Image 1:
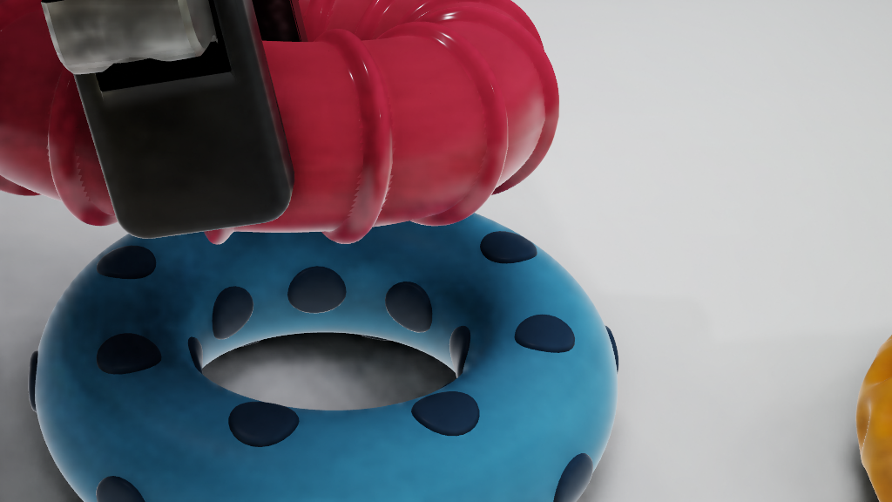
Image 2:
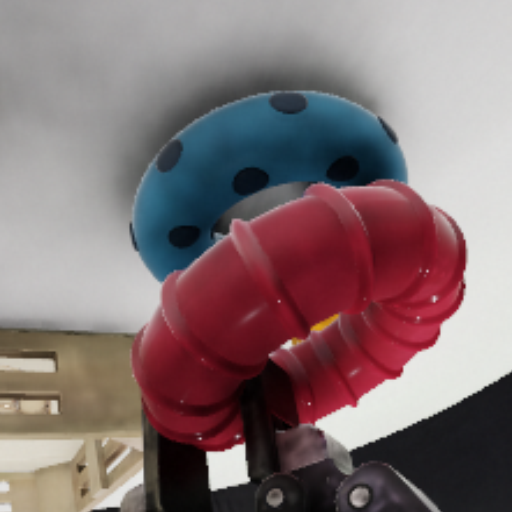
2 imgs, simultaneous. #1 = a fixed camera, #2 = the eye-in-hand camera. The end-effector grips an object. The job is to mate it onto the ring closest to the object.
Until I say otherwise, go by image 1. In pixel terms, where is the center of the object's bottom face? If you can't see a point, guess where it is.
(241, 165)
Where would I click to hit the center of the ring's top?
(330, 291)
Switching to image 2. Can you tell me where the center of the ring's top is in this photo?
(286, 247)
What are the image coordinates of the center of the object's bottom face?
(285, 292)
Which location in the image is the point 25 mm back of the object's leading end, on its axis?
(327, 365)
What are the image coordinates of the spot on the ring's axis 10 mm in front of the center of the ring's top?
(295, 272)
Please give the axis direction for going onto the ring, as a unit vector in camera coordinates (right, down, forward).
[-0.22, -0.84, 0.50]
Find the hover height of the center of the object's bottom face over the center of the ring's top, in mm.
22.6 mm
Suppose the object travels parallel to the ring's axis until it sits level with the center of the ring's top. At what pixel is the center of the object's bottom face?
(264, 229)
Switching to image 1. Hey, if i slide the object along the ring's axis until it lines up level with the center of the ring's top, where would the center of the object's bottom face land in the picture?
(242, 287)
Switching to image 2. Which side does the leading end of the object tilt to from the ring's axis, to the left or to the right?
left
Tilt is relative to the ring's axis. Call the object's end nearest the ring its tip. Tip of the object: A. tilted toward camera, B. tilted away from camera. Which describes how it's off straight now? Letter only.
B
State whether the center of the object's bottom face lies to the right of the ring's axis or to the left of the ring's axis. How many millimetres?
left, 4.7 mm
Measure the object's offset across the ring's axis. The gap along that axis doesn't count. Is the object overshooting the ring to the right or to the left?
left
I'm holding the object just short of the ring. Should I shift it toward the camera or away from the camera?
I should shift it away from the camera.
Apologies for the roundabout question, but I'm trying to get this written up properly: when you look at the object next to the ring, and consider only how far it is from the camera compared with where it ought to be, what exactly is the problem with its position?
It's too close to the camera
